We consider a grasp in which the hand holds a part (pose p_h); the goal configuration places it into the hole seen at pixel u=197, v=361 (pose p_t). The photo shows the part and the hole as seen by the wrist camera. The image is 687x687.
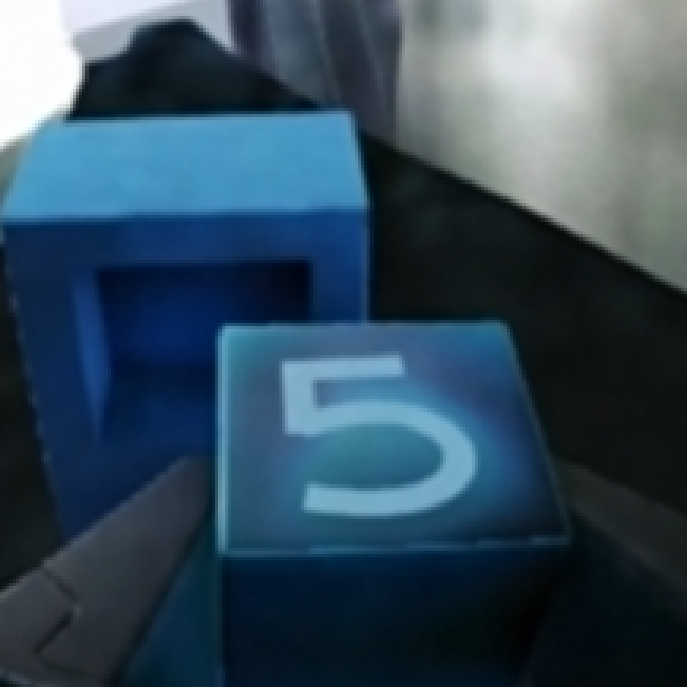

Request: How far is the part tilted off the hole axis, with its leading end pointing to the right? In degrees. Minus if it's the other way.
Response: -1
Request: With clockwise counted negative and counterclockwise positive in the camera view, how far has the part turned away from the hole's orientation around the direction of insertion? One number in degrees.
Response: -2°
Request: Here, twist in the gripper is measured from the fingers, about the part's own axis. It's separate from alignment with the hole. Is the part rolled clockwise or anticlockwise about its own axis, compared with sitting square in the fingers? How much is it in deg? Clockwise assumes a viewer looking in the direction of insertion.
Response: 1° clockwise
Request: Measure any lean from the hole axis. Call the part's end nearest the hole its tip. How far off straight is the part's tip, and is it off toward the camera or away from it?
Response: 4°, toward the camera
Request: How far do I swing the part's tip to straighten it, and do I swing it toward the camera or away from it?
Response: 4°, away from the camera
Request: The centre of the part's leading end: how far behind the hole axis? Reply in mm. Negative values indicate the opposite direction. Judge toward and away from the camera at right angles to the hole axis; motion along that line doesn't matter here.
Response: -11.0
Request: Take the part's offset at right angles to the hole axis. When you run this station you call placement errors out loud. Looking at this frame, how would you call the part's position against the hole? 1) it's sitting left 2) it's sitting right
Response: 2
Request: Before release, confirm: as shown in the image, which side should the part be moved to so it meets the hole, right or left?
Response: Left
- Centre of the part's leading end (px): (355, 424)
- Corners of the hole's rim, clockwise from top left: (67, 266), (312, 258), (313, 444), (97, 448)
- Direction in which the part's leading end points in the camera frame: [-0.01, -0.58, 0.82]
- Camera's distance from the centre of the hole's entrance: 14.5 cm
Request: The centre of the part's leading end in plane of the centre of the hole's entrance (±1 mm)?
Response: No
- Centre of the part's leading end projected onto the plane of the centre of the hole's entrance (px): (340, 293)
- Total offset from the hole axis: 22.4 mm
